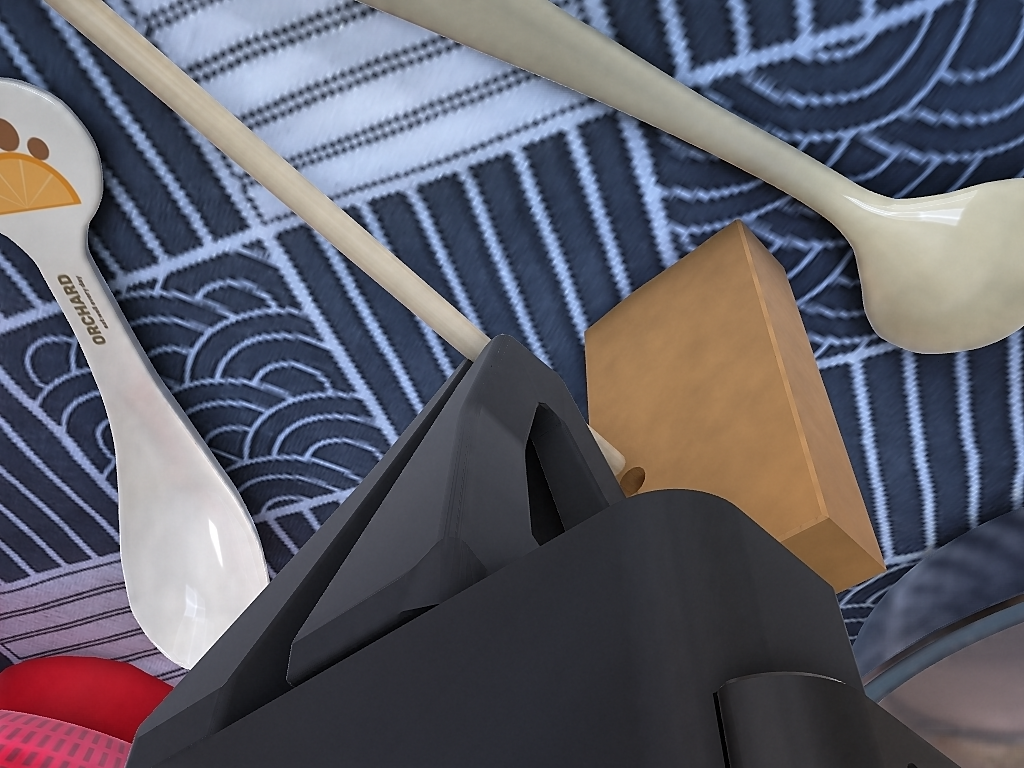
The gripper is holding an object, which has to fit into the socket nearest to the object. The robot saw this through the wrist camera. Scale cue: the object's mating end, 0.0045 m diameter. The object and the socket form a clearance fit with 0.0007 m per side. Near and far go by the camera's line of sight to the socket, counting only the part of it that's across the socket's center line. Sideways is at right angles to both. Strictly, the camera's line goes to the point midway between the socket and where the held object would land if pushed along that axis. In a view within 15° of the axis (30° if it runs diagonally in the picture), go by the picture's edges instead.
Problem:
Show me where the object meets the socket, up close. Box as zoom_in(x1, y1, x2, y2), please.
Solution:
zoom_in(570, 430, 670, 530)
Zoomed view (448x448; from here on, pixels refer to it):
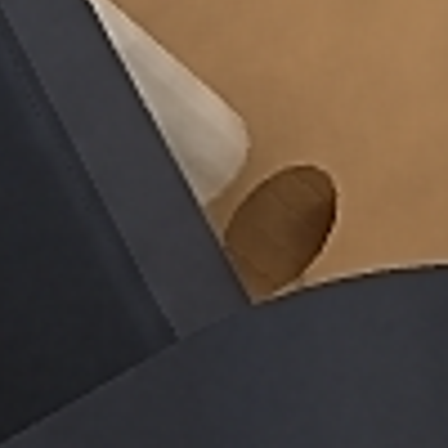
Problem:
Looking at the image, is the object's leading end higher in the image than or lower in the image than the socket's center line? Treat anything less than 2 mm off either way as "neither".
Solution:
neither
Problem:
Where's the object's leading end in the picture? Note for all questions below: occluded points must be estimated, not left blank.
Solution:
[213, 169]
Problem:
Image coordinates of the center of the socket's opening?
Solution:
[277, 231]
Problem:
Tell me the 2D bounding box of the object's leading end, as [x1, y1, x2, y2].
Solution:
[170, 123, 258, 216]
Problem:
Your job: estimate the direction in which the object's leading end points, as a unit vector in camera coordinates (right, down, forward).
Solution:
[0.69, 0.59, 0.42]
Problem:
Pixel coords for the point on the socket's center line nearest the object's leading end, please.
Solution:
[210, 177]
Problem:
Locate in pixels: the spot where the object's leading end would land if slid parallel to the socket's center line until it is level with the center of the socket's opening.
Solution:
[280, 223]
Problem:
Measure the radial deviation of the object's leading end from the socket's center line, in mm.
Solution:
0.3 mm
